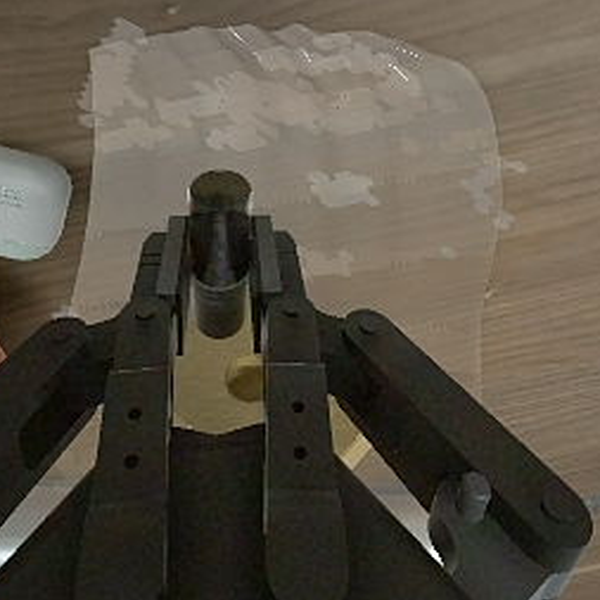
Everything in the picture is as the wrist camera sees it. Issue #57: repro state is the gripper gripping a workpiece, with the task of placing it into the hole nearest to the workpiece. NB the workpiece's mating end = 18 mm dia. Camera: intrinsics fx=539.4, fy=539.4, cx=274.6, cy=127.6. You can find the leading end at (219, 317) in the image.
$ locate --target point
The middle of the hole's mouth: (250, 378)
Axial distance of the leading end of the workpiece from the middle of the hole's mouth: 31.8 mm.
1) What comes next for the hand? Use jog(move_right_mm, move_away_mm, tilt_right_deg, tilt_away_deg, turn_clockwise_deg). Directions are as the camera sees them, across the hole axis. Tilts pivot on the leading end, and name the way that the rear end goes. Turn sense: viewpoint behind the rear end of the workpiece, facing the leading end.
jog(12.6, 0.5, 1, 9, 0)
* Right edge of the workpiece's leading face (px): (245, 318)
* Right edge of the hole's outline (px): (277, 379)
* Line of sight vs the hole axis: 38 deg
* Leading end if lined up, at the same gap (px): (255, 317)
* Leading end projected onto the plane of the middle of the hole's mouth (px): (217, 378)
